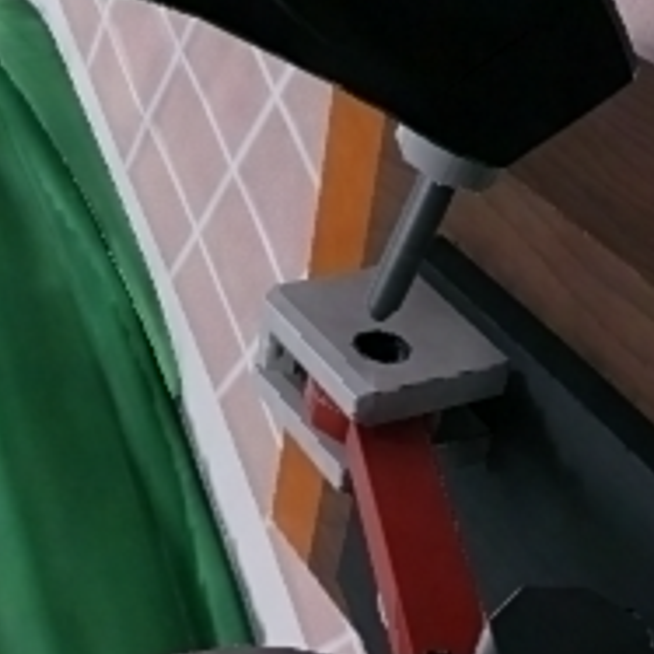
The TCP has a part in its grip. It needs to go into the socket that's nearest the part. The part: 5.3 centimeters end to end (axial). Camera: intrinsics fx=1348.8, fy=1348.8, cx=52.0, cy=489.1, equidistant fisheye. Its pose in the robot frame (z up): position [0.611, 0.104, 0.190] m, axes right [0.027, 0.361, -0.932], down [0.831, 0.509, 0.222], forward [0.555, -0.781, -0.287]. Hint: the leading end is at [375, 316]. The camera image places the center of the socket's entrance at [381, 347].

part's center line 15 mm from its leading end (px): [416, 228]
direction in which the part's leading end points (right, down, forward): [-0.19, 0.65, 0.73]
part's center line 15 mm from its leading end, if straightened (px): [393, 217]
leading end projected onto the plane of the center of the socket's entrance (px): [369, 351]
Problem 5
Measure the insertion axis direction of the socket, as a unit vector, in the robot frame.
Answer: [0.99, -0.12, 0.00]
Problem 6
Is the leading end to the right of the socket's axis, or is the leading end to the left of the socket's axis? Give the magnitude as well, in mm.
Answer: 1.6 mm left
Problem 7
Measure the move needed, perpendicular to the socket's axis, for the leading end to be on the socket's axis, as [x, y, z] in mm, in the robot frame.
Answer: [0.0, -0.3, -2.3]
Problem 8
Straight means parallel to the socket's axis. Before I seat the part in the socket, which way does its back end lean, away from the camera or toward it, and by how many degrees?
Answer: Toward the camera, by 5 degrees.
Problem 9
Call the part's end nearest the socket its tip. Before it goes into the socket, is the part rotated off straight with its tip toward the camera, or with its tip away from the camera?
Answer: It's rotated with its tip away from the camera.
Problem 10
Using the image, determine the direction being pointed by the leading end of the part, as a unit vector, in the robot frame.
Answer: [0.94, -0.31, 0.12]
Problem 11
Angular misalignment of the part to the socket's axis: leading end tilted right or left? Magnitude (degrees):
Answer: 12° left
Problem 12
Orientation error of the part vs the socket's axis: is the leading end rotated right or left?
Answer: left
